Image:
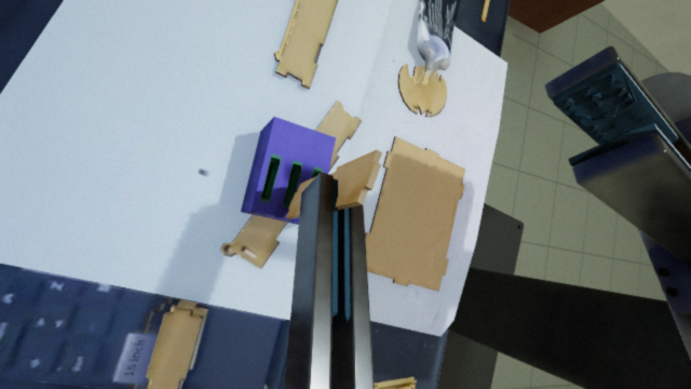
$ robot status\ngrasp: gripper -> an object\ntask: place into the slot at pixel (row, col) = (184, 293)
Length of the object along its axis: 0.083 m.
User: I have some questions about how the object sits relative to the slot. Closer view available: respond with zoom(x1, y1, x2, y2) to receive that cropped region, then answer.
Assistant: zoom(260, 130, 380, 250)
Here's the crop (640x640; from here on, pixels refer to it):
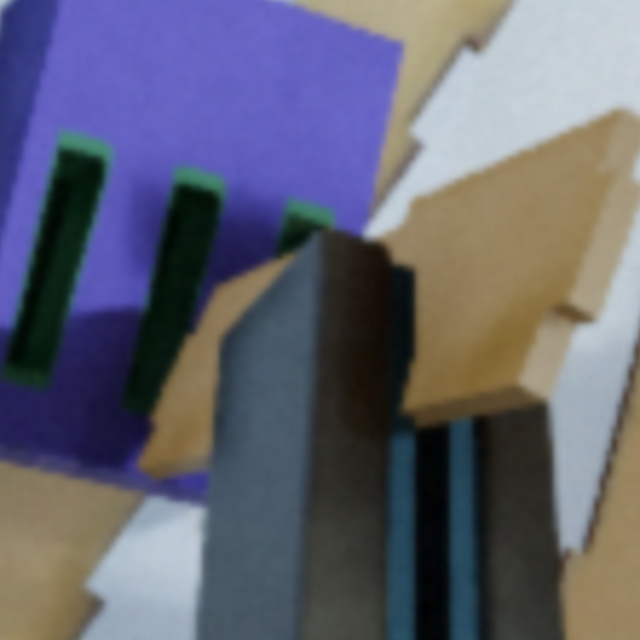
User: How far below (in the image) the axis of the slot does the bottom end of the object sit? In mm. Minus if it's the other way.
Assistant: +9.6
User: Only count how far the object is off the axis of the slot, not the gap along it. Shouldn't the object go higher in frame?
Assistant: Yes
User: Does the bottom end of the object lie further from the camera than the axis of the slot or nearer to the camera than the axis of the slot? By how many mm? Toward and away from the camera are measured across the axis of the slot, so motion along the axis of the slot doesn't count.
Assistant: nearer, 2.7 mm
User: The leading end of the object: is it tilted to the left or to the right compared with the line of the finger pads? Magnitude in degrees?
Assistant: 0 degrees
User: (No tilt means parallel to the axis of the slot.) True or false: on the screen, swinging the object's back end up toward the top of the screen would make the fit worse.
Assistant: True
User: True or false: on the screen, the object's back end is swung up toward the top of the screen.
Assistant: True
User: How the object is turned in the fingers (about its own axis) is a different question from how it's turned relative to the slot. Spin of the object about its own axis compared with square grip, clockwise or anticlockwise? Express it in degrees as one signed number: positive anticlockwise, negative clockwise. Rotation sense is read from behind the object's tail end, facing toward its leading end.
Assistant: -13
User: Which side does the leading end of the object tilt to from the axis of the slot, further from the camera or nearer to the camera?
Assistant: nearer
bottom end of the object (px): (178, 384)
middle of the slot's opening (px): (176, 292)
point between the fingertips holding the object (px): (379, 322)
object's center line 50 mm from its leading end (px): (386, 316)
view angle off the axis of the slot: 17 degrees
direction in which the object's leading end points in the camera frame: [-0.46, 0.13, 0.88]
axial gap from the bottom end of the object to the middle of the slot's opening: 2.7 mm
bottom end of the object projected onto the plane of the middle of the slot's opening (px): (171, 385)
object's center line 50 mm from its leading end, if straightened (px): (362, 361)
